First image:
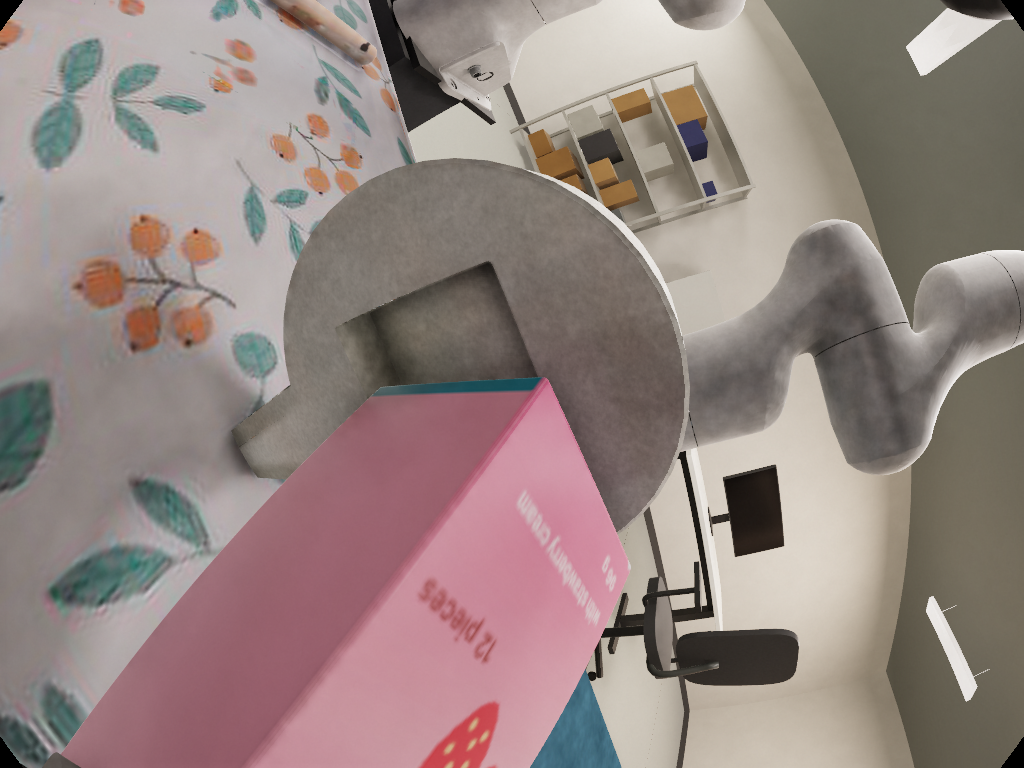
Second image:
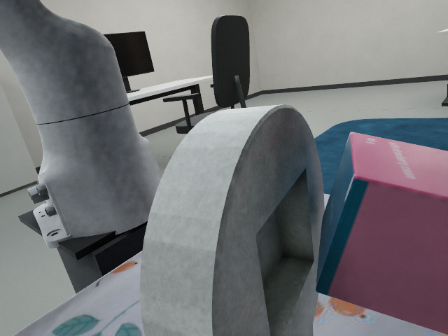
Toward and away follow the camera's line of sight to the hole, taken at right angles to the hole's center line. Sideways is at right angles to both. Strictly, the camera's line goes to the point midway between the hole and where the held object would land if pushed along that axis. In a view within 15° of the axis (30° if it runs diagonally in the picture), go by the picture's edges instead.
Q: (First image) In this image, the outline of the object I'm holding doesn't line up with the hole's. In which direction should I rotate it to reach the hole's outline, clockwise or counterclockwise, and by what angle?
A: Counterclockwise, 1.9°.

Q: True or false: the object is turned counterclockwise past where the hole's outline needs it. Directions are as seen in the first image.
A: False

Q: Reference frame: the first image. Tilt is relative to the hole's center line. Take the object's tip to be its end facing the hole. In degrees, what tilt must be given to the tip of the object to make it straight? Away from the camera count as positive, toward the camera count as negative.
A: +20.2°

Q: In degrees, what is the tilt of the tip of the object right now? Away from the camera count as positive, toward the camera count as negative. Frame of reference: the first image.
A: -20.2°

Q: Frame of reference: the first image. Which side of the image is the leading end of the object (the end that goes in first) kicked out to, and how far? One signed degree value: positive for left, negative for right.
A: -2.2°

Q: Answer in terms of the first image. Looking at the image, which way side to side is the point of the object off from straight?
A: Right

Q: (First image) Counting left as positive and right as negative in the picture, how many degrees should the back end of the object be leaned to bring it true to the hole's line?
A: -2.2°

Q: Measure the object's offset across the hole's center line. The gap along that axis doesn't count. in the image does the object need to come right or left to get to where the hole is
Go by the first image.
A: left

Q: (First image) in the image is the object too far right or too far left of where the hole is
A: too far right

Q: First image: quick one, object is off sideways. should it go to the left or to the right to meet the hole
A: to the left
